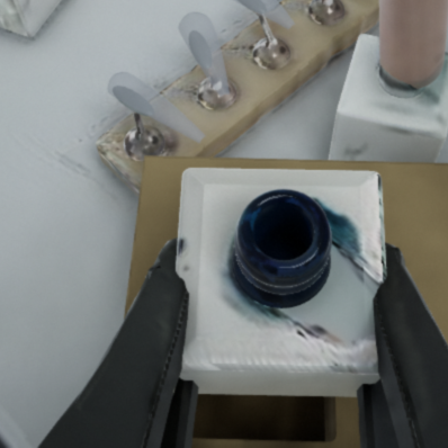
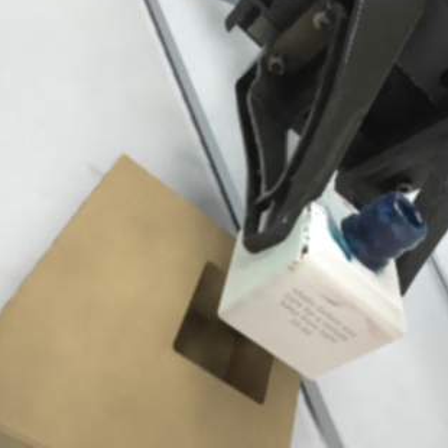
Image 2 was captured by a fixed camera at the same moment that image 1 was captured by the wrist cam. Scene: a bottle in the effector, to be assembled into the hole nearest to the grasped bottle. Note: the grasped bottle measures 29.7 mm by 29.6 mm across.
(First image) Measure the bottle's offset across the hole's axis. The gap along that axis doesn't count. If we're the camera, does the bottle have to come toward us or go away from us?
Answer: toward us
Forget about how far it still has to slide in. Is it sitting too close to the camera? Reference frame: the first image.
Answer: No
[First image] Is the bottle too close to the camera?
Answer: No.
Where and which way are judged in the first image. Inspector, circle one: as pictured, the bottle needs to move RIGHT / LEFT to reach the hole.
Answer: Left
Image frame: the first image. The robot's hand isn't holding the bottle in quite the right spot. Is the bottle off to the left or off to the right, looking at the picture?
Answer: It's off to the right.
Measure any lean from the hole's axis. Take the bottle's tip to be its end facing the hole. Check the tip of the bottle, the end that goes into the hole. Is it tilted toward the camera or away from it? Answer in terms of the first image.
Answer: Away from it
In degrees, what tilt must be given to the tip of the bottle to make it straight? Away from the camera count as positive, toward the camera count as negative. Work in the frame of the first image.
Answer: -6°
